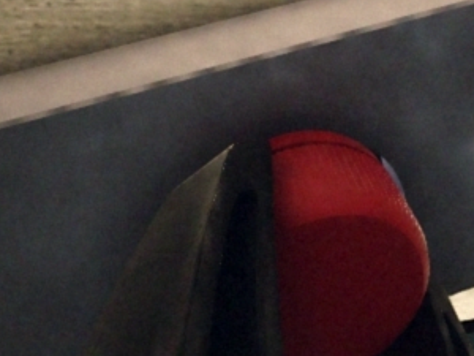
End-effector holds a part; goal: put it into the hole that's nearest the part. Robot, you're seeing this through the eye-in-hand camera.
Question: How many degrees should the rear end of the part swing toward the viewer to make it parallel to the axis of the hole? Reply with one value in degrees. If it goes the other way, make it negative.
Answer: 0
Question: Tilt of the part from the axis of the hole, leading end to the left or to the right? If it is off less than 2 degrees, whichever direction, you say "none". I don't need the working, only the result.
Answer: none
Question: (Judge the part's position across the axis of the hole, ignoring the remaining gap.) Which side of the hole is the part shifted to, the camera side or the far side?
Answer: The camera side, 6 mm.
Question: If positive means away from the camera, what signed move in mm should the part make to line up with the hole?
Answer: +6 mm
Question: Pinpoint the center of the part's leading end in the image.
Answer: (299, 218)
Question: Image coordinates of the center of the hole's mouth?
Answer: (304, 232)
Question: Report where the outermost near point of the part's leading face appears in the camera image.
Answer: (271, 137)
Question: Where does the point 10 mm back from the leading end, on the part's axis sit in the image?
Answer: (315, 262)
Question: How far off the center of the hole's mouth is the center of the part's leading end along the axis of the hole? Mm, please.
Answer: 4 mm
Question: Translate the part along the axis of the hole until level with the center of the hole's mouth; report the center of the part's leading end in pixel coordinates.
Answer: (294, 204)
